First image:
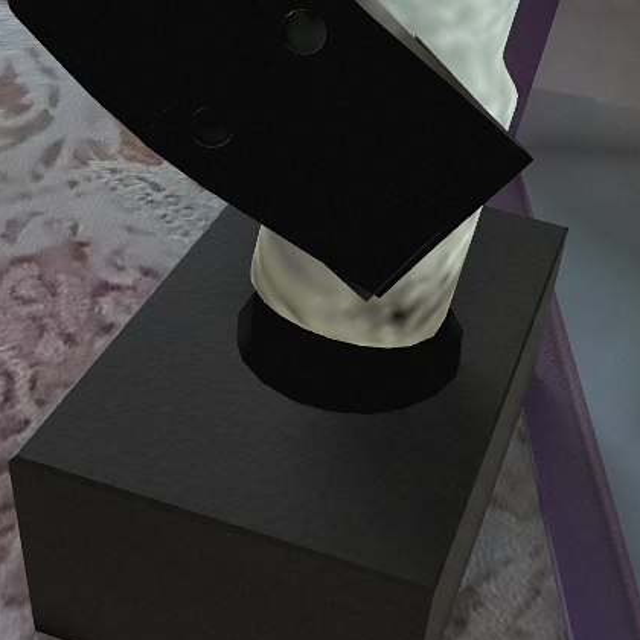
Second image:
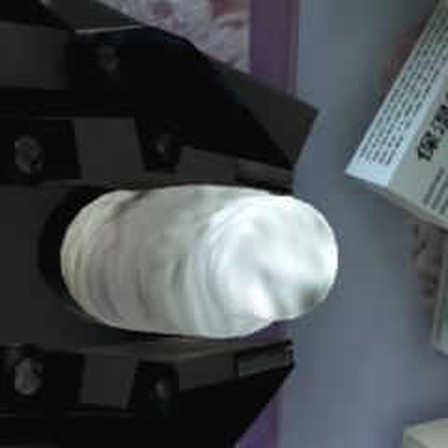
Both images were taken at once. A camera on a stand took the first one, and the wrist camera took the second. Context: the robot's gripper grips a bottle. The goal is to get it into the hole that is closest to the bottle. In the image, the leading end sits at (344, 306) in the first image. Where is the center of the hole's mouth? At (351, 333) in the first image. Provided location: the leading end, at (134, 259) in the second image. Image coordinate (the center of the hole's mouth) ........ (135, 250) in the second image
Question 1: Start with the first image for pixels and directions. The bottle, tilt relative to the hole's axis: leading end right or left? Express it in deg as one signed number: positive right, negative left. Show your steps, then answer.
Leading end at (344, 306)
30 mm back along its center line: (399, 117)
If it were straight, that would be at (360, 131)
The difference has a component of 37.8 px right
At about 7.31 px/mm, that's 37.8 / 7.31 = 5.2 mm
Its rear end leans asin(5.2 / 30) = 10° that way, so its leading end points left
Answer: -10
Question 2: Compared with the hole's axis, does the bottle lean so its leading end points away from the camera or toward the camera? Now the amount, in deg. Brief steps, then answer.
If it were straight, the bottle would be seen about 52° from end-on
It's seen about 68° from end-on
Its rear end leans 68 - 52 = 16° away from the camera, so its leading end points toward the camera
Answer: toward, 16 degrees
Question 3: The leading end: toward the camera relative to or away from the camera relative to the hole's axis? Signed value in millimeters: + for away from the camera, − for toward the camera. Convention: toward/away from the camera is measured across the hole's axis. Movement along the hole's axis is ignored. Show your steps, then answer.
The first image: leading end at (344, 306), hole at (351, 333)
The second image: leading end at (134, 259), hole at (135, 250)
Let g be the gap along the axis, d the offset away from the first image's camera, and s the offset to the right in the first image
s ≈ -1.6 mm
In the first image it looks 4.0 mm out along the axis: 0.77 g + 0.64 d = 4.0
In the second image it looks 1.2 mm out along the axis: 0.35 g - 0.63 d + 0.69 s = 1.2
Solving: g = 5.6 mm, d = -0.5 mm
Answer: -0.5
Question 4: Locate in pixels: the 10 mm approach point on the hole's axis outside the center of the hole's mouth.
(357, 282)
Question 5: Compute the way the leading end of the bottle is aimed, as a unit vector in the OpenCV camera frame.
[-0.29, 0.88, 0.38]
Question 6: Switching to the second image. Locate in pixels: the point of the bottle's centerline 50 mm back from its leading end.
(271, 257)
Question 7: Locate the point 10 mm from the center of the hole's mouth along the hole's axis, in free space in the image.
(148, 262)
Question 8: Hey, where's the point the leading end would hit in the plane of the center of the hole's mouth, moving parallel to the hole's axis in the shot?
(127, 252)
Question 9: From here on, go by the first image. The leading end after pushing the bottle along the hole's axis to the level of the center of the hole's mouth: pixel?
(341, 335)
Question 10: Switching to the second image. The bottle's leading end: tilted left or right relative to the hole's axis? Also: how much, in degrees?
left, 14 degrees
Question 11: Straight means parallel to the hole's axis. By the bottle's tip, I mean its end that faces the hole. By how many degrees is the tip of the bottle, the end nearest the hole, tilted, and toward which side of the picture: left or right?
14° to the left
